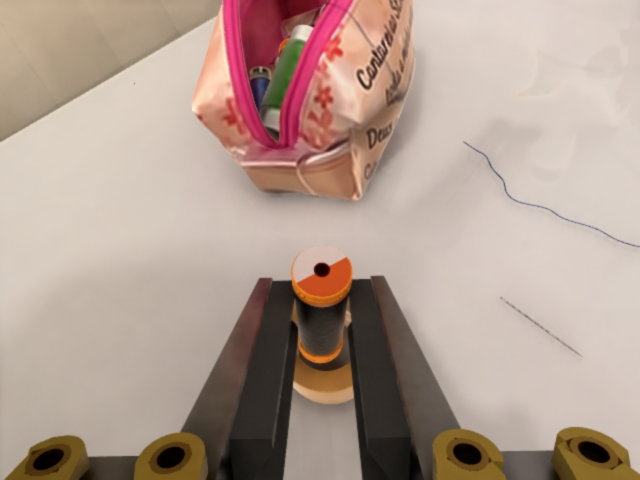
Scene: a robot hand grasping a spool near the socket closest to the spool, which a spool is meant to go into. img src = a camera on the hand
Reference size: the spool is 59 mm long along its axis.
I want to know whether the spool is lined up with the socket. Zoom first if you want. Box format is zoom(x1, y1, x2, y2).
zoom(220, 250, 400, 430)
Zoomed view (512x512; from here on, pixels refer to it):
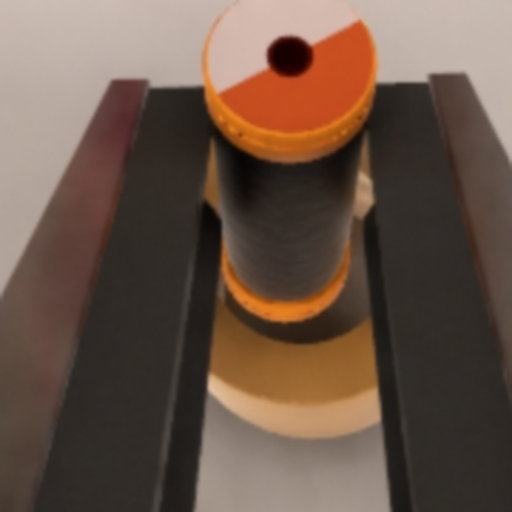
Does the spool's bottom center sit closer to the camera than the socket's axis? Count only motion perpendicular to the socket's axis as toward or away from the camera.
yes
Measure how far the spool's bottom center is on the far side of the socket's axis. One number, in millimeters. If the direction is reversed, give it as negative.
-3
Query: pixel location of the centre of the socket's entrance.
[300, 244]
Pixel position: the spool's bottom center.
[285, 260]
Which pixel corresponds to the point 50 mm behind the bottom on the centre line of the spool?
[289, 95]
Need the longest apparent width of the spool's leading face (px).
125 px
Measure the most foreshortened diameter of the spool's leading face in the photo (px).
121 px
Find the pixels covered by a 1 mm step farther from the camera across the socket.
6.7
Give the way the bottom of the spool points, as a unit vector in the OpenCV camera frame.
[-0.01, 0.55, 0.84]
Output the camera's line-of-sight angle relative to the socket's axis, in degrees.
20°
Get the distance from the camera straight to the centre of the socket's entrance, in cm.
17.8 cm
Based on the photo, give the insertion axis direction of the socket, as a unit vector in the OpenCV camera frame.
[0.09, 0.53, 0.84]
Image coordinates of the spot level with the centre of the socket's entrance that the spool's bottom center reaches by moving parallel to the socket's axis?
[287, 267]
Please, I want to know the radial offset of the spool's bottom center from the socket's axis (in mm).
4 mm
